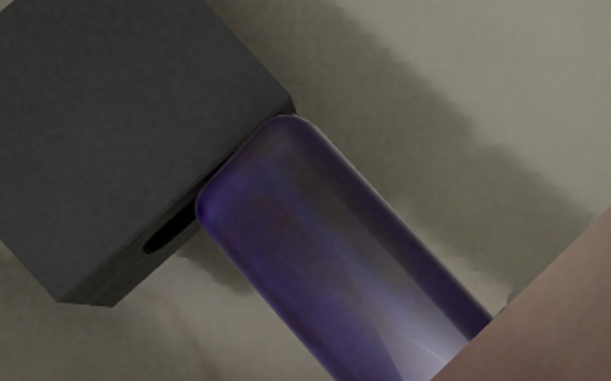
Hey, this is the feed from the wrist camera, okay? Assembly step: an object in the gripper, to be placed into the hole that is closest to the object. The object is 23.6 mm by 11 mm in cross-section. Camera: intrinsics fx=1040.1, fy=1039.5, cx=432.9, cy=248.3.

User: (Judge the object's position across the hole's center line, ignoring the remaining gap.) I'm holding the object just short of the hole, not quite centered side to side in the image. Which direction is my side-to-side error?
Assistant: Rightward.
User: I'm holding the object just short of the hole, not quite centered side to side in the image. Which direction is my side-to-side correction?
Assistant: Leftward.
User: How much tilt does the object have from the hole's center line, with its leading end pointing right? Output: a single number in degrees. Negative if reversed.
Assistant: 0.8
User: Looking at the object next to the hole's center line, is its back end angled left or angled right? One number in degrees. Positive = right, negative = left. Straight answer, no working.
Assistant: -0.8
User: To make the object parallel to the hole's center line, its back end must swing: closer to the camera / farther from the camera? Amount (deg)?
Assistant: 10.8 degrees farther
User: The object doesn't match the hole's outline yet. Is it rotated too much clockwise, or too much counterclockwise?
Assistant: It's rotated too much counterclockwise.
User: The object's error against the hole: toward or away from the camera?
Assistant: Toward
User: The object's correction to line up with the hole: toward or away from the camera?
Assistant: Away
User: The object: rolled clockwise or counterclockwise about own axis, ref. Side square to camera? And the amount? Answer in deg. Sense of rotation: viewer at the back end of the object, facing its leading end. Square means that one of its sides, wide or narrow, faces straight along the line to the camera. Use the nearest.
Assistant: 13.3 degrees counterclockwise
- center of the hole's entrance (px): (203, 201)
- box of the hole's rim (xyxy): [141, 147, 262, 254]
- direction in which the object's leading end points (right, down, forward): [-0.66, -0.71, 0.22]
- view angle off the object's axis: 66.6 degrees
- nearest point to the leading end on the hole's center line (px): (206, 204)
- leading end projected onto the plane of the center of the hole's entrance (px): (237, 152)
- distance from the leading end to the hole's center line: 14.0 mm
